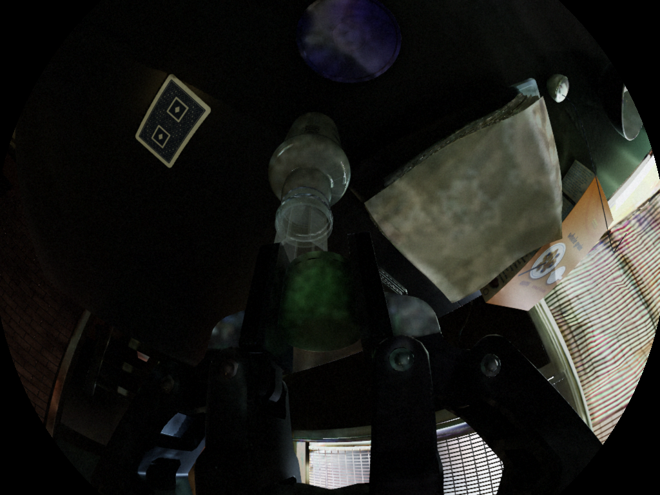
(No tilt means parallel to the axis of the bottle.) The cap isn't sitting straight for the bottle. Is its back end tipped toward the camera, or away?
Toward

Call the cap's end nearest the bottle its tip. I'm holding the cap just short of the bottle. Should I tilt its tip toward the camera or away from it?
Toward the camera.

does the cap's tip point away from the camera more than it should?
yes

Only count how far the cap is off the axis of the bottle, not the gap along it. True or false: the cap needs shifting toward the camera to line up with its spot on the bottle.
True

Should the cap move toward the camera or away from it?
toward

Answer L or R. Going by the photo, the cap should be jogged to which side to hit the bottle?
L

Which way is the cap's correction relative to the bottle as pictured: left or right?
Left

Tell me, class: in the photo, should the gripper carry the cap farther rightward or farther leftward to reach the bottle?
It should carry it farther leftward.
